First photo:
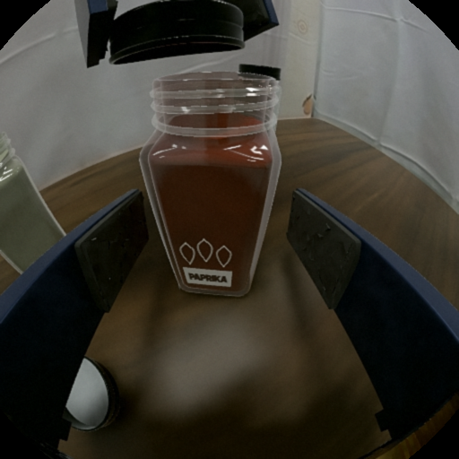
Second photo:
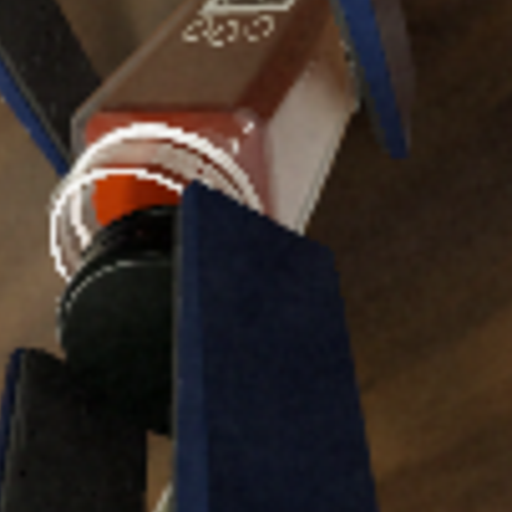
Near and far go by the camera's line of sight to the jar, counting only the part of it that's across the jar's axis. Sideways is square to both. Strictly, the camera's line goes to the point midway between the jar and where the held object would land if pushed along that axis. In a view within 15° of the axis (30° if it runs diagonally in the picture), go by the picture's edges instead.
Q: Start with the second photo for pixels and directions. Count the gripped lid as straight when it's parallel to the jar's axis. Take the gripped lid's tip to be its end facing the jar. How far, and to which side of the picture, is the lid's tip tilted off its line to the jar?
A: 3° to the left
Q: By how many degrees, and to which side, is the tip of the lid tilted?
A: 3° to the left
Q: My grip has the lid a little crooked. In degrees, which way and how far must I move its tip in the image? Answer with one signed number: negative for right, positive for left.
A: -3°
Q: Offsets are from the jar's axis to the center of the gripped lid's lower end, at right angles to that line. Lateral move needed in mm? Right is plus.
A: -12.7 mm
